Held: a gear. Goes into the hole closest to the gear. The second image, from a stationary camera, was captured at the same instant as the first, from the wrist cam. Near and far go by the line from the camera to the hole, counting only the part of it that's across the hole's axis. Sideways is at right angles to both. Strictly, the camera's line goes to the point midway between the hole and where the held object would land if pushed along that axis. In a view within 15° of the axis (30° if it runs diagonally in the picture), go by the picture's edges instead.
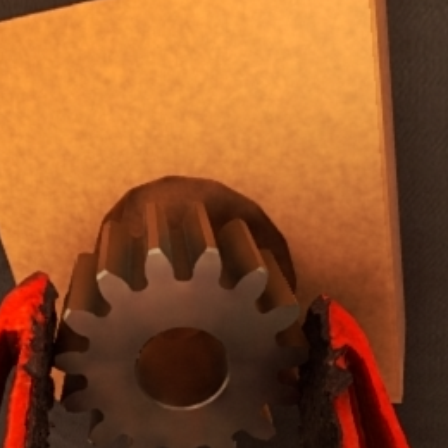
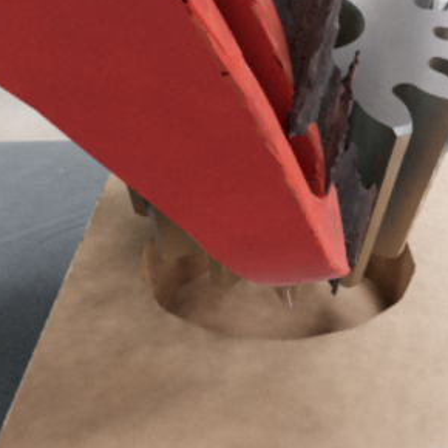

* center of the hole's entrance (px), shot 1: (190, 277)
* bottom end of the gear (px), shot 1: (174, 304)
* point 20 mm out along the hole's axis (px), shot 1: (160, 323)
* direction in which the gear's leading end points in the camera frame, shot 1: [-0.06, -0.44, 0.89]
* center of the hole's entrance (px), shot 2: (281, 248)
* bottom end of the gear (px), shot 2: (281, 181)
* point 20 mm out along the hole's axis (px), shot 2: (281, 130)
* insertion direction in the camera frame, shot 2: [-0.06, 0.85, 0.53]
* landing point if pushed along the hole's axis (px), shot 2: (281, 249)
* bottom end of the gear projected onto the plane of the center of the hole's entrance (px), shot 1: (192, 277)

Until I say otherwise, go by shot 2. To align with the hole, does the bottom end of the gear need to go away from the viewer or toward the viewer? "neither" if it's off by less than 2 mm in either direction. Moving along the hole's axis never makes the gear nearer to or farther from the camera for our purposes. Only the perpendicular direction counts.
neither

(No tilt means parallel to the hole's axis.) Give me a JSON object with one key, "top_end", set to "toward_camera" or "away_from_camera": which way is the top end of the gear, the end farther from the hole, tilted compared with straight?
{"top_end": "toward_camera"}
